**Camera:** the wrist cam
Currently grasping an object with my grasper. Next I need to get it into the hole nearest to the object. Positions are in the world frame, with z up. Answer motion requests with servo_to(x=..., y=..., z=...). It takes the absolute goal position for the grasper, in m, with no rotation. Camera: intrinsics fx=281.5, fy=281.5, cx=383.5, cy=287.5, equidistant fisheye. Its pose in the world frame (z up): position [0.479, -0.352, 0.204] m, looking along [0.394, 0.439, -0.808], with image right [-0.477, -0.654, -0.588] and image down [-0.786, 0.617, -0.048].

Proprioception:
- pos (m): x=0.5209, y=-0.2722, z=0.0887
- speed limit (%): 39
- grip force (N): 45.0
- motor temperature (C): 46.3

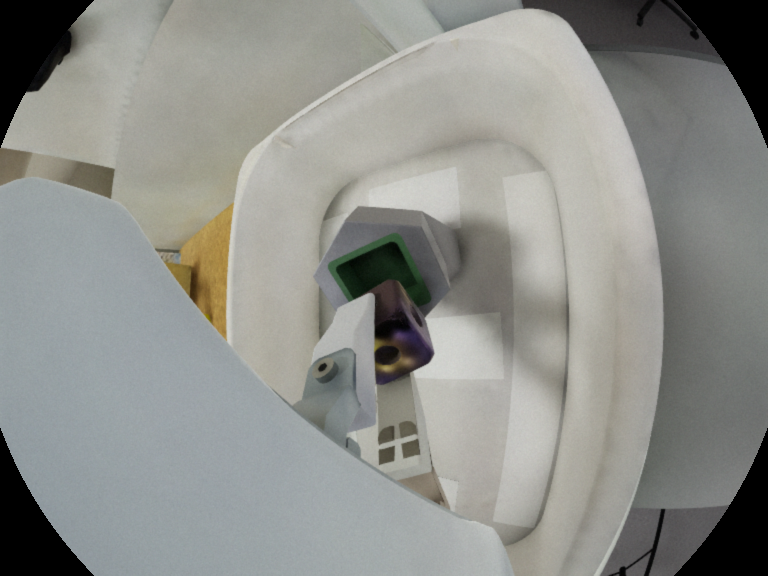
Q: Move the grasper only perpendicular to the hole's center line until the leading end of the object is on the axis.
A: servo_to(x=0.5294, y=-0.2793, z=0.0962)

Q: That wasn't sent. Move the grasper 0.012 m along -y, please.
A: servo_to(x=0.5209, y=-0.2842, z=0.0887)
